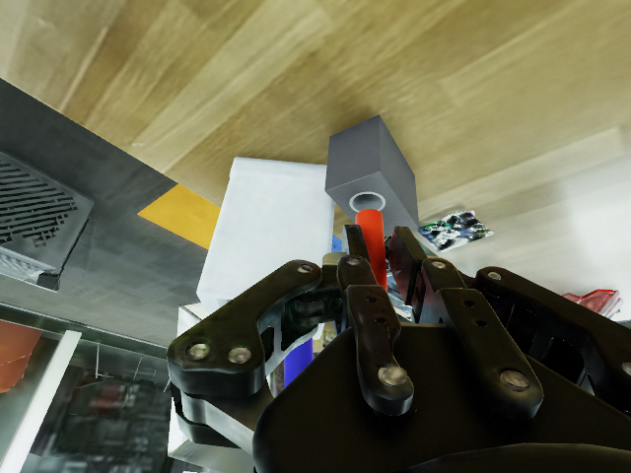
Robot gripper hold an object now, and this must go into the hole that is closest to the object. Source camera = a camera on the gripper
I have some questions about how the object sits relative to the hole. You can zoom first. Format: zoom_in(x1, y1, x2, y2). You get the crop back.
zoom_in(320, 170, 430, 280)
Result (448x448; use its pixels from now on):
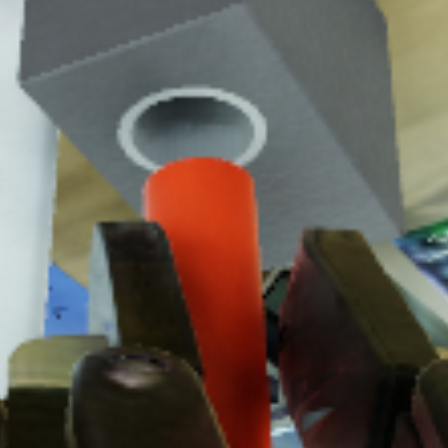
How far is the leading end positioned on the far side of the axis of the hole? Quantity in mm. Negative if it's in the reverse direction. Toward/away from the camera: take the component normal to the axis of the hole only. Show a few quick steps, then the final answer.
Leading end at (198, 187), hole at (192, 134)
Gap along the axis ≈ 6.1 mm
Pushed straight in, it lands at (198, 150)
Its miss has a component of 16.4 px away from the camera
Scale that way ≈ 4.56 px/mm
Offset = 16.4 / 4.56 = 3.6 mm
Final answer: 3.6
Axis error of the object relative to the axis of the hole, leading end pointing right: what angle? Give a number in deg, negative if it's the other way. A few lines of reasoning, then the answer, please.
Leading end at (198, 187)
20 mm back along its center line: (205, 319)
If it were straight, that would be at (197, 318)
The difference has a component of 7.5 px right
At about 8.09 px/mm, that's 7.5 / 8.09 = 0.9 mm
Its back end leans asin(0.9 / 20) = 3° that way, so its leading end points left
Final answer: -3
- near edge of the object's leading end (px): (198, 156)
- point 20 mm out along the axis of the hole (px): (191, 261)
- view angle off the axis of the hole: 52 degrees
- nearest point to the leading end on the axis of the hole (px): (191, 171)
